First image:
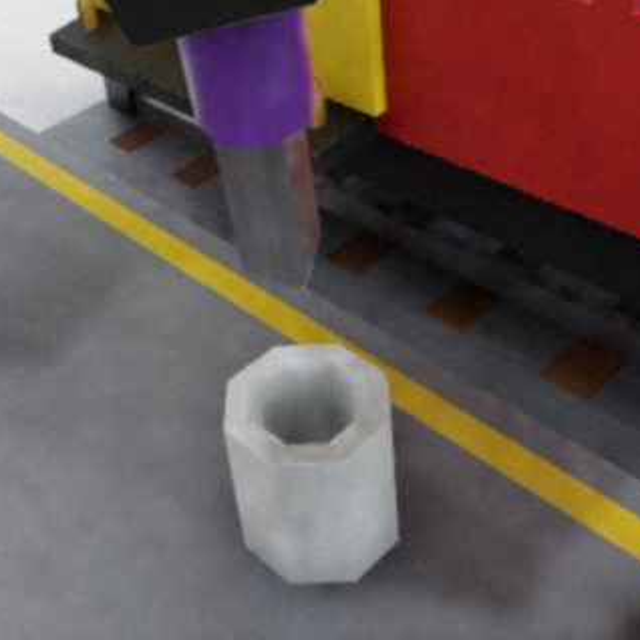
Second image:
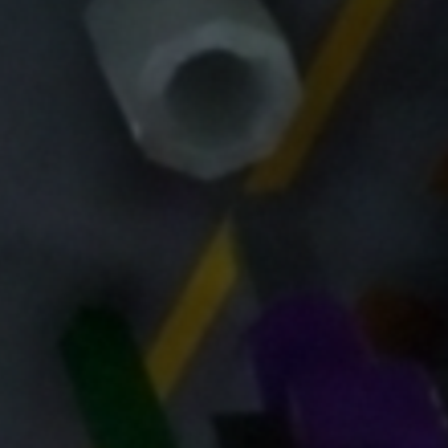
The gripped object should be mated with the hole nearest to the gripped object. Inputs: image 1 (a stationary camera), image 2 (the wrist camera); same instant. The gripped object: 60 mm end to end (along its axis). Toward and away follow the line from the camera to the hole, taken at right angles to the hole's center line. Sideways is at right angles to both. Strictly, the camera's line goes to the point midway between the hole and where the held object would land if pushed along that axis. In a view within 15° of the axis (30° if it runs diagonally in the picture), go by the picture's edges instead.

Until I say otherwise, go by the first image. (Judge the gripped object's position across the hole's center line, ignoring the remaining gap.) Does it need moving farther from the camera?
Yes.
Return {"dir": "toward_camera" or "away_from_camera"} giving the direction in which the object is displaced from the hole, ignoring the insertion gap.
{"dir": "toward_camera"}
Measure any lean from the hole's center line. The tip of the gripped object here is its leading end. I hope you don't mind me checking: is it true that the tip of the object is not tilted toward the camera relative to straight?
Yes
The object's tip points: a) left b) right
b
